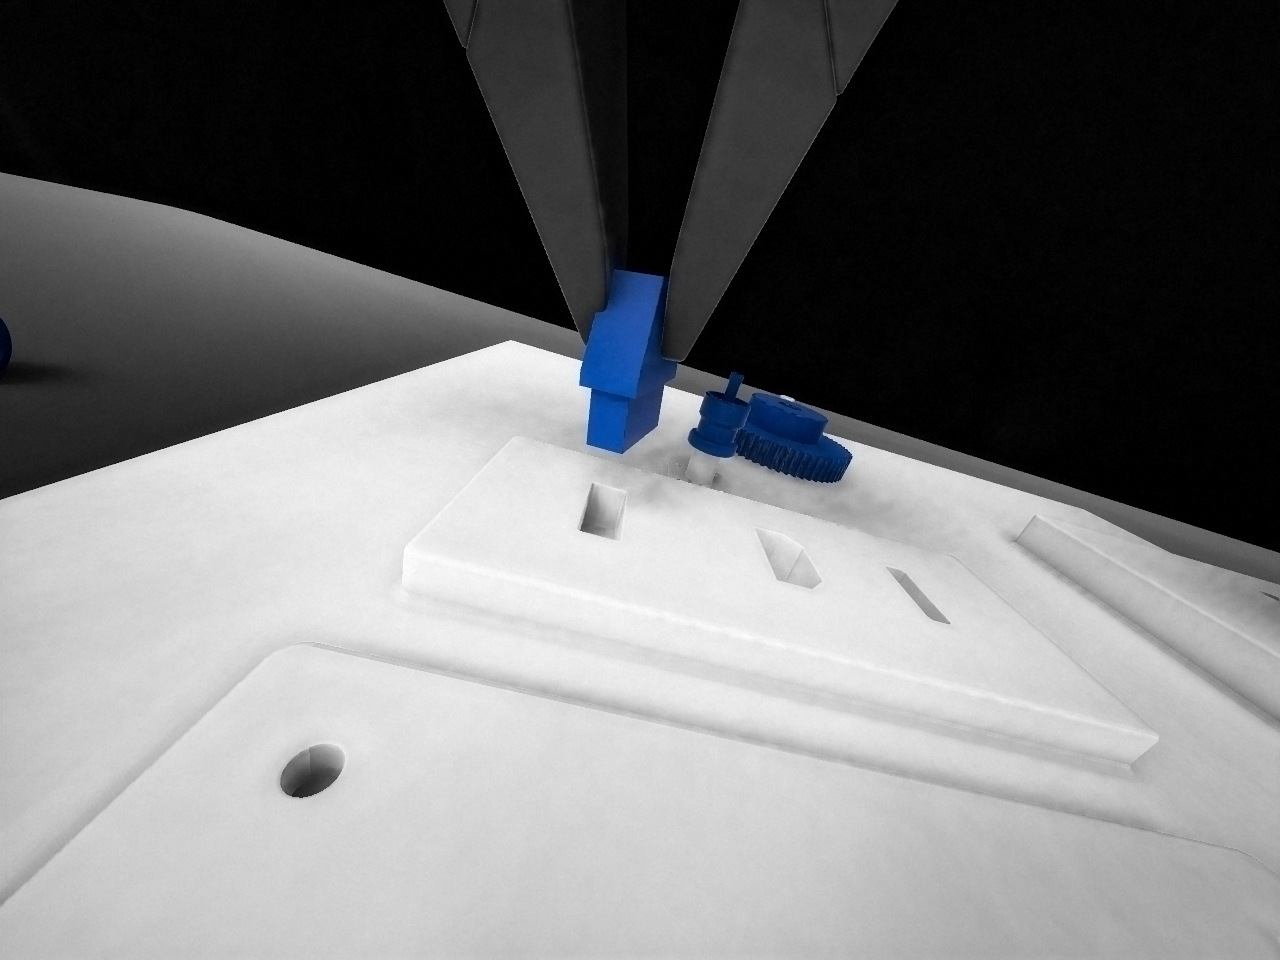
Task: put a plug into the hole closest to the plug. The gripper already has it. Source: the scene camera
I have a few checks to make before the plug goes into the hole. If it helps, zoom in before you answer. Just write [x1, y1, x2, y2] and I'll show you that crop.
[450, 230, 860, 640]
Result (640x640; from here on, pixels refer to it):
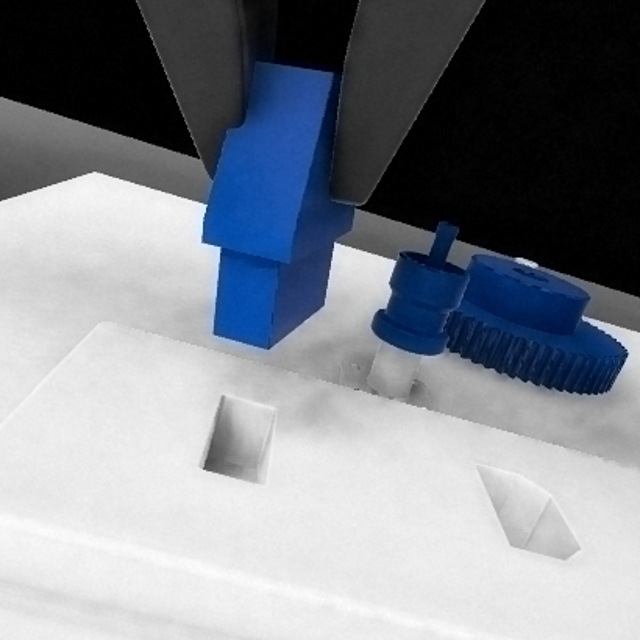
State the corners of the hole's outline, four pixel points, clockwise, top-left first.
x=223, y=393, x=277, y=408, x=266, y=485, x=198, y=467
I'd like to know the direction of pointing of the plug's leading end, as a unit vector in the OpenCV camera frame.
[-0.14, 0.89, 0.43]
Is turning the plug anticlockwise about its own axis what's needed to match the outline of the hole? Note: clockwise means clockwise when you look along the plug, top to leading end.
Yes
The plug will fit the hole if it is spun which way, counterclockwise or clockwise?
counterclockwise
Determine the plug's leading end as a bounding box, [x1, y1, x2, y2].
[212, 293, 324, 350]
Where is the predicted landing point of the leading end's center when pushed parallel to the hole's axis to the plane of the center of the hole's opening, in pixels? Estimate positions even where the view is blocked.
x=243, y=425
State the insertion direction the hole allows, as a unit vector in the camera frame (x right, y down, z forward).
[-0.27, 0.88, 0.39]
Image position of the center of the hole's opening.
x=242, y=434
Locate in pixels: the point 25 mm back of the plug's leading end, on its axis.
x=305, y=81
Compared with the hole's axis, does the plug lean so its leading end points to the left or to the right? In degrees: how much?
Right, 8°
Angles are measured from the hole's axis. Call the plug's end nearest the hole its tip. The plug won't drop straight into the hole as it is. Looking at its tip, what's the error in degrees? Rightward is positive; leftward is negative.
+8°
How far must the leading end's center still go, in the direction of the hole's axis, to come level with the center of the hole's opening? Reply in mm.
14.5 mm
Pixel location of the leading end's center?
x=273, y=318
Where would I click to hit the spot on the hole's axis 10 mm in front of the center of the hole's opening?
x=263, y=360
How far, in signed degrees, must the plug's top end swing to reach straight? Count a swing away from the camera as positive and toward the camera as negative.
+2°
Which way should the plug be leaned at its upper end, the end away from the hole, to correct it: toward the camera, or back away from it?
Back away from it
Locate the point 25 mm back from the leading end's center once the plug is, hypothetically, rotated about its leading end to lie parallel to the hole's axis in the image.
x=338, y=89
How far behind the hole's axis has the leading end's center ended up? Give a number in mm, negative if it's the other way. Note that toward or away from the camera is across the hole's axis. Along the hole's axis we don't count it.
2.1
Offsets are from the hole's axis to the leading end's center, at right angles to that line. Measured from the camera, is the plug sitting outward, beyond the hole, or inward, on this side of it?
Outward
